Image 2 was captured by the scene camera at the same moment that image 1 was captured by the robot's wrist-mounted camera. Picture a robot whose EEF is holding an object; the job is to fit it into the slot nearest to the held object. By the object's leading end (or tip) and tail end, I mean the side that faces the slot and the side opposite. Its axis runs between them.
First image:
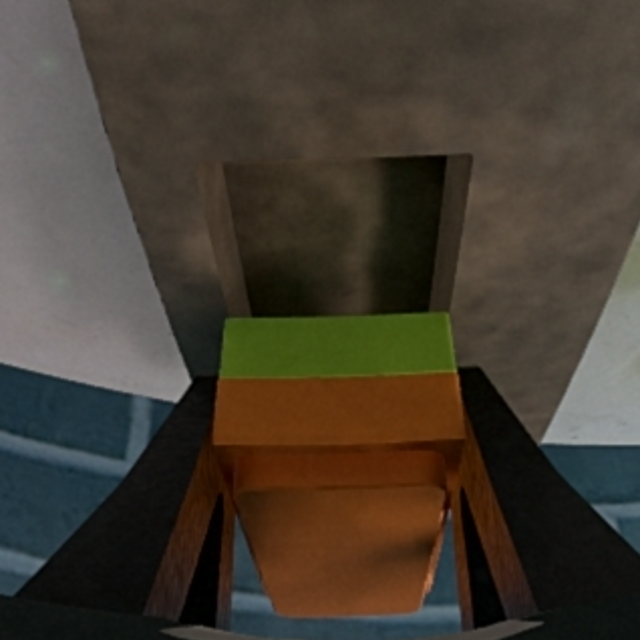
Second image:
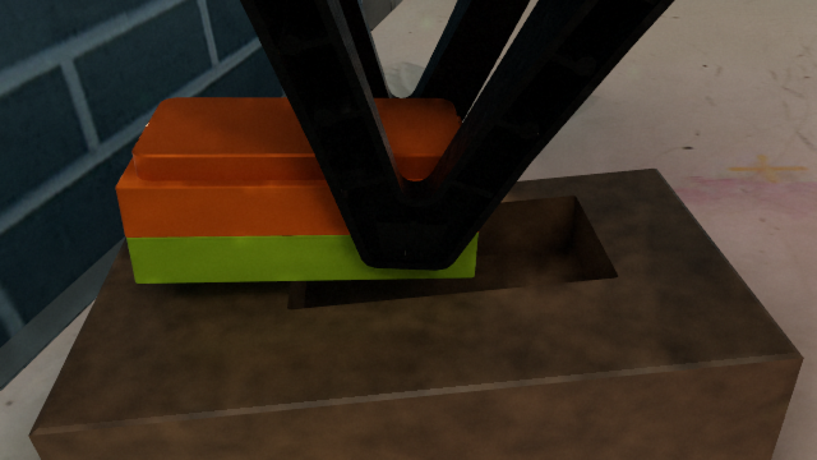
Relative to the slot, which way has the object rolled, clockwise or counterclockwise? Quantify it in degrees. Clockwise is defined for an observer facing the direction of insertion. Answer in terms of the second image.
0°
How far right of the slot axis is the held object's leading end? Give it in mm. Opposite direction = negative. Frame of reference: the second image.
-27.0
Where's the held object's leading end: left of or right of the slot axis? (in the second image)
left
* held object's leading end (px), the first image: (342, 431)
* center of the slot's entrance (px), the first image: (339, 317)
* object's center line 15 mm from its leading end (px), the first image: (343, 510)
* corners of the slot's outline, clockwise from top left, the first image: (192, 162), (474, 153), (432, 409), (254, 414)
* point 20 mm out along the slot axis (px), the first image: (343, 445)
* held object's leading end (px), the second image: (311, 236)
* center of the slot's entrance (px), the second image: (444, 247)
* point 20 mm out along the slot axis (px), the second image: (440, 162)
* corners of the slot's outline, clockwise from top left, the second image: (297, 221), (575, 195), (619, 277), (286, 310)
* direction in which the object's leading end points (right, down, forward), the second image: [-0.03, 0.84, 0.54]
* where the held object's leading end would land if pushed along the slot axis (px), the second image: (315, 259)
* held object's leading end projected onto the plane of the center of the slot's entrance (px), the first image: (341, 401)
